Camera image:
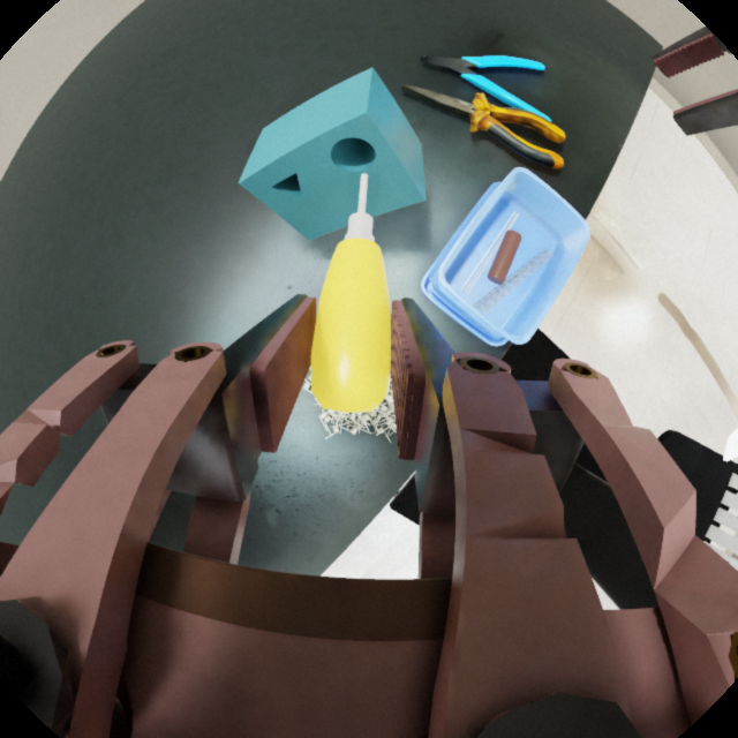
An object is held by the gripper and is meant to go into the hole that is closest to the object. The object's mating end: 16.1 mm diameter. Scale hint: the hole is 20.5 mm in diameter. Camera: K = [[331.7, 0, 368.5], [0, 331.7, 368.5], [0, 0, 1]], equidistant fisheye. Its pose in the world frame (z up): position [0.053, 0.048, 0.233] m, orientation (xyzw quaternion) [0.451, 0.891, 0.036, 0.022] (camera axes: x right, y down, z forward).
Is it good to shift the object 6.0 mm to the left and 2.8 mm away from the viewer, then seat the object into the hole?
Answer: No. Tilt the object's back end 5 degrees toward the viewer, pivoting on its leading end. Then make that move, and push it straight in.
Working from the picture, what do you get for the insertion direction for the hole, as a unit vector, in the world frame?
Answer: [-0.78, -0.51, -0.36]
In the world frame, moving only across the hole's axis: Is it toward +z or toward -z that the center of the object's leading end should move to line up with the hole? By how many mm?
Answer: 2.0 mm -z
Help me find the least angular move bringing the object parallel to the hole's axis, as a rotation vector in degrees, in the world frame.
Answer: [3, -5, 0]
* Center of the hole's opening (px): [353, 155]
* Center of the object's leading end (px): [364, 175]
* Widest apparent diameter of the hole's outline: 45 px
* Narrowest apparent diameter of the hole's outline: 34 px
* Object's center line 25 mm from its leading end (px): [360, 221]
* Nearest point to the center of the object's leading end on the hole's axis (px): [349, 178]
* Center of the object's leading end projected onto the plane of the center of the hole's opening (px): [366, 152]
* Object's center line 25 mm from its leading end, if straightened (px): [360, 217]
